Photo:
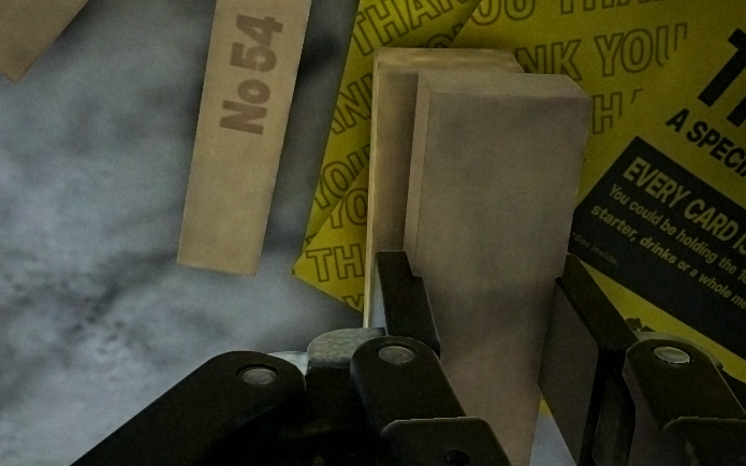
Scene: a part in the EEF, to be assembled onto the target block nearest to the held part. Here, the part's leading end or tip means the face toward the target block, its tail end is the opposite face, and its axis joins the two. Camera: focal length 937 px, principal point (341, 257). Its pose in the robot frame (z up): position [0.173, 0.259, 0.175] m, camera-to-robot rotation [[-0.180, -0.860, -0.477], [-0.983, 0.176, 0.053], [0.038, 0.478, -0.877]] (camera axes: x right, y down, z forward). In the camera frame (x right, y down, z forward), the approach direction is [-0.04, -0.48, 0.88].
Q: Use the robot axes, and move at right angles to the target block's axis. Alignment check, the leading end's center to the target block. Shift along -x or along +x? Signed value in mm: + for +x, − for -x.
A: -1

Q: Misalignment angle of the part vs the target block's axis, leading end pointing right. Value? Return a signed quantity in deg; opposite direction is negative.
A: -1

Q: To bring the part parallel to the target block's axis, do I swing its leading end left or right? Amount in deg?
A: right, 1°

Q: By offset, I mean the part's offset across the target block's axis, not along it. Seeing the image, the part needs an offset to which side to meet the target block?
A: The left

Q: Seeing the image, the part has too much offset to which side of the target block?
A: The right

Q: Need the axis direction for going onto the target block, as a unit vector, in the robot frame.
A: [0.00, 0.00, -1.00]

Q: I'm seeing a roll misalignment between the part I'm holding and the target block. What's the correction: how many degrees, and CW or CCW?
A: 2° CCW

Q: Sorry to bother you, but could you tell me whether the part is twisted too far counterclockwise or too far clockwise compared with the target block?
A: Clockwise

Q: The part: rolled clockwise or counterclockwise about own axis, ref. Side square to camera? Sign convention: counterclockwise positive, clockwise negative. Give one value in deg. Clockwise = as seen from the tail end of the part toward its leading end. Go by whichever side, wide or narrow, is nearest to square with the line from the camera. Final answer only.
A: -25

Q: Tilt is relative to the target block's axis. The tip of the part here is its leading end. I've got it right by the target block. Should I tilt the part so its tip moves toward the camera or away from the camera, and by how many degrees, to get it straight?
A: Tip toward the camera, 2°

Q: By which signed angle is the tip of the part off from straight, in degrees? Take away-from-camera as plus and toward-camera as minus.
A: +2°
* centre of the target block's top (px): (437, 265)
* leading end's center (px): (468, 273)
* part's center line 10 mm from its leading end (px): (478, 299)
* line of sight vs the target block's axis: 30°
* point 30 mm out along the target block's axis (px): (461, 356)
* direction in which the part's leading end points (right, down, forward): [-0.05, -0.44, 0.90]

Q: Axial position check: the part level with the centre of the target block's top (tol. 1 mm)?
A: no
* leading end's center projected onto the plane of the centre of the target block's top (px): (463, 258)
